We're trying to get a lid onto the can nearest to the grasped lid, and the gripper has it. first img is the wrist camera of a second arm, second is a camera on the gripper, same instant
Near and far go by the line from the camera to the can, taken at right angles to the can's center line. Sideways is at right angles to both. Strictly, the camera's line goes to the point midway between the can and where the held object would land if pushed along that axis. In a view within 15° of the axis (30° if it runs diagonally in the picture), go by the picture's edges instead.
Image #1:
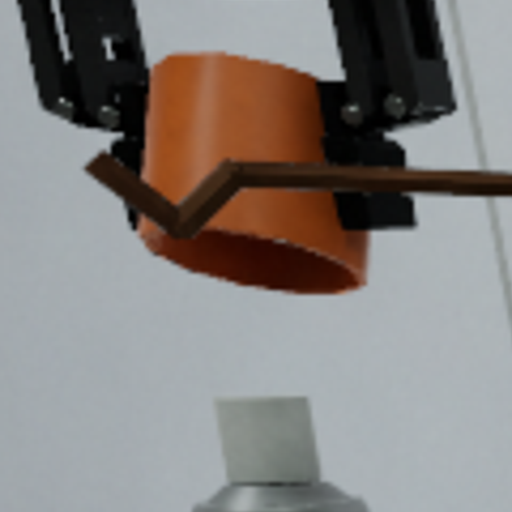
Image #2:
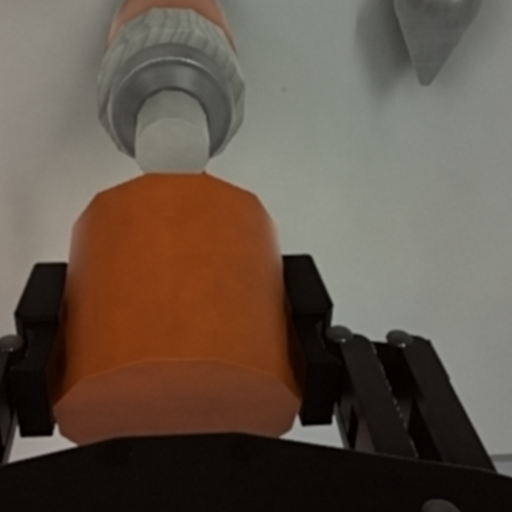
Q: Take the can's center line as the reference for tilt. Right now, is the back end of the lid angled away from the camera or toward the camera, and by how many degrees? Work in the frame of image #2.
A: Away from the camera, 19 degrees
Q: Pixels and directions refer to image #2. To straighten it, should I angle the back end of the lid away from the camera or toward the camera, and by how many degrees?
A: Toward the camera, 19 degrees
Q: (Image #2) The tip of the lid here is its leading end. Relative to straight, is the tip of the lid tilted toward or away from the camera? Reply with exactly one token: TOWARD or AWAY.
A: TOWARD
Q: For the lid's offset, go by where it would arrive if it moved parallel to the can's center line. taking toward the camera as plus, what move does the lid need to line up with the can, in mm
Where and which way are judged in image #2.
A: +6.7 mm
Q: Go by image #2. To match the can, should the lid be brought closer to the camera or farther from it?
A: Closer
